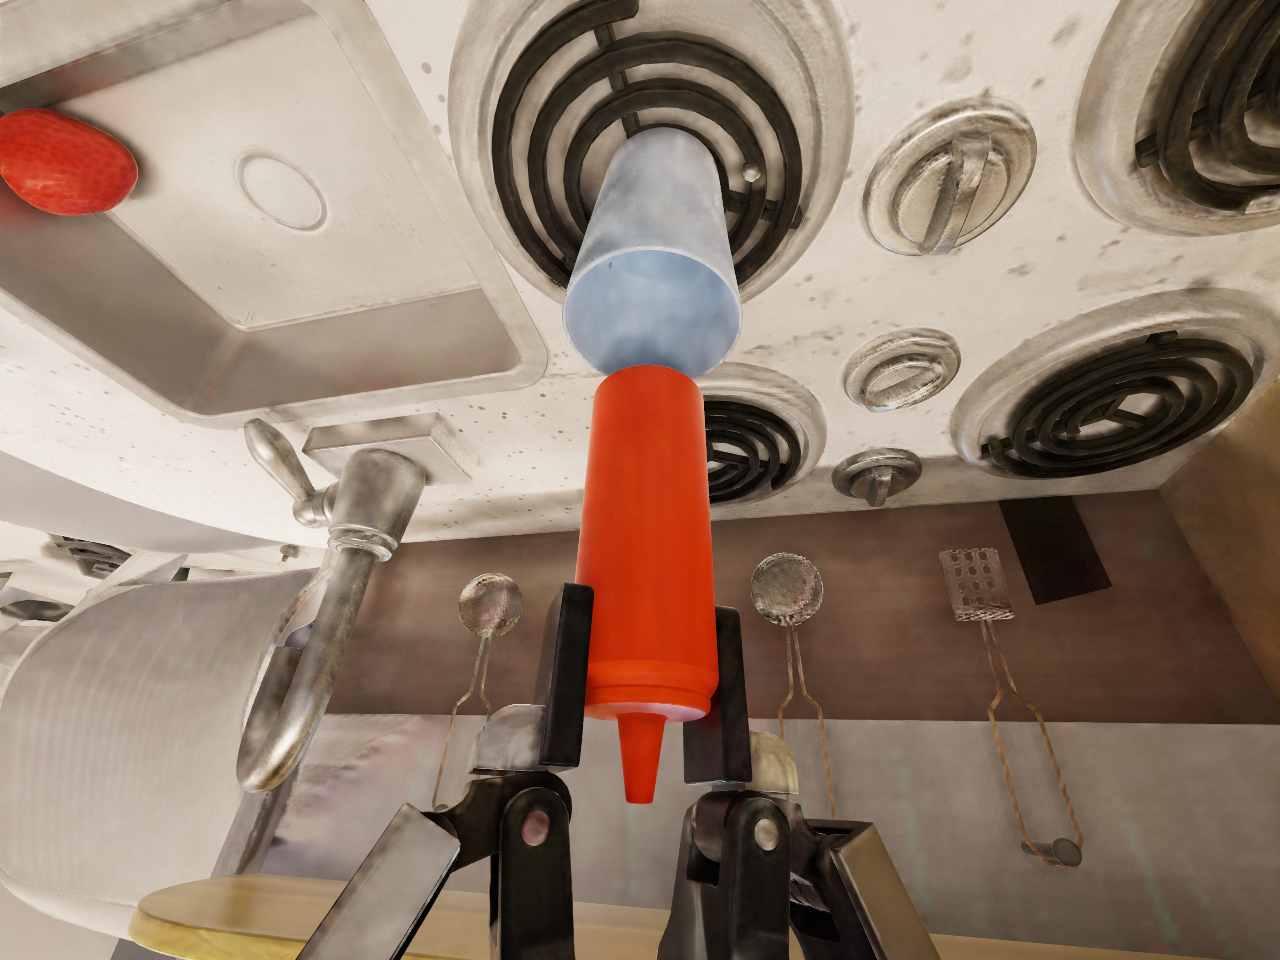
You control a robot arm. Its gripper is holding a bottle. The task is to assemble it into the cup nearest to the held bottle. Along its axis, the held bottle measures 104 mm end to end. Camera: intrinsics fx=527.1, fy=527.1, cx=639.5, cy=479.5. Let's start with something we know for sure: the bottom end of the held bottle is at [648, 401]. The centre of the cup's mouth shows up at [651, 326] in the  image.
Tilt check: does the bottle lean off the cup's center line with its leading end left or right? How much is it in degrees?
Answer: 1 degree left
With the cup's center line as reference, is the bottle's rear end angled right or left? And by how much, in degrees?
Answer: 1 degree right
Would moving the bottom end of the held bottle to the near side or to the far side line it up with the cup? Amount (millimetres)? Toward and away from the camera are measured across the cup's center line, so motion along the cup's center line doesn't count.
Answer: 24.8 mm to the near side
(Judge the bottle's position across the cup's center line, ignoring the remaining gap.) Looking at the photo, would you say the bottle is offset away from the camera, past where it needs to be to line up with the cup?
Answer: Yes
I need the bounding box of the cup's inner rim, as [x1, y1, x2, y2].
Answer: [566, 250, 738, 384]
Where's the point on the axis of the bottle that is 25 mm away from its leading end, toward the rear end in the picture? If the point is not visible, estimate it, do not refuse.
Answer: [646, 469]
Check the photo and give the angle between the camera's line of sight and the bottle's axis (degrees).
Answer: 49
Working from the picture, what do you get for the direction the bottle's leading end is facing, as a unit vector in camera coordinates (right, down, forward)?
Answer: [0.03, -0.84, 0.54]
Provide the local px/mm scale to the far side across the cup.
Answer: 2.9
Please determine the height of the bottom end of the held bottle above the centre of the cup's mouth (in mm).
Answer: 5.0
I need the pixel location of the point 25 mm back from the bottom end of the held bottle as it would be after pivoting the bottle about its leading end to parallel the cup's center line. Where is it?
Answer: [645, 470]
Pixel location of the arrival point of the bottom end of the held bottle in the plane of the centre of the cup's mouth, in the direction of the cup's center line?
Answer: [649, 388]
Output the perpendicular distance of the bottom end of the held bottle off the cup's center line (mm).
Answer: 24.8
